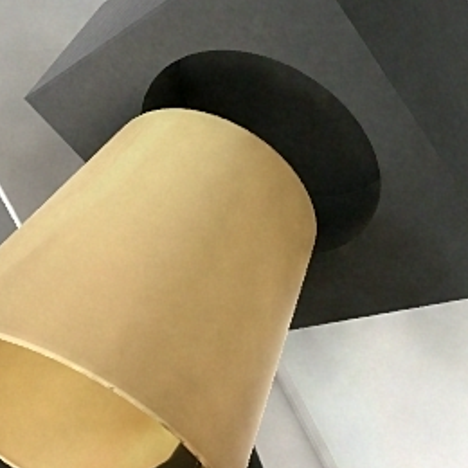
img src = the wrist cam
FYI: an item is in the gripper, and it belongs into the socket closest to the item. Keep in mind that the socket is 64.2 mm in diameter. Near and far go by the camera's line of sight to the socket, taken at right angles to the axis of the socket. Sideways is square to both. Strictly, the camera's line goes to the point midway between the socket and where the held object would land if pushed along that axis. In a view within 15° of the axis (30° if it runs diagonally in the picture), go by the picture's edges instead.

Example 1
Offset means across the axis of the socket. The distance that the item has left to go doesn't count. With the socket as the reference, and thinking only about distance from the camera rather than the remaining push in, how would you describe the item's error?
Further from the camera than the target
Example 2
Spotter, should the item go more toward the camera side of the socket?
Yes
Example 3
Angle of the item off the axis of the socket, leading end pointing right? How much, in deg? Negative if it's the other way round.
+1
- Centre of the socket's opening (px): (256, 164)
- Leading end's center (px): (213, 198)
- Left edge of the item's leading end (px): (117, 139)
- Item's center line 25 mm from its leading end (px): (171, 267)
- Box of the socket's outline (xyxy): [141, 49, 380, 254]
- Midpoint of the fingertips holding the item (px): (216, 449)
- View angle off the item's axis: 51°
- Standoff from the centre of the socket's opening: 6.9 mm
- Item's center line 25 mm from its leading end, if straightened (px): (172, 268)
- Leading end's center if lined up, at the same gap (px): (245, 182)
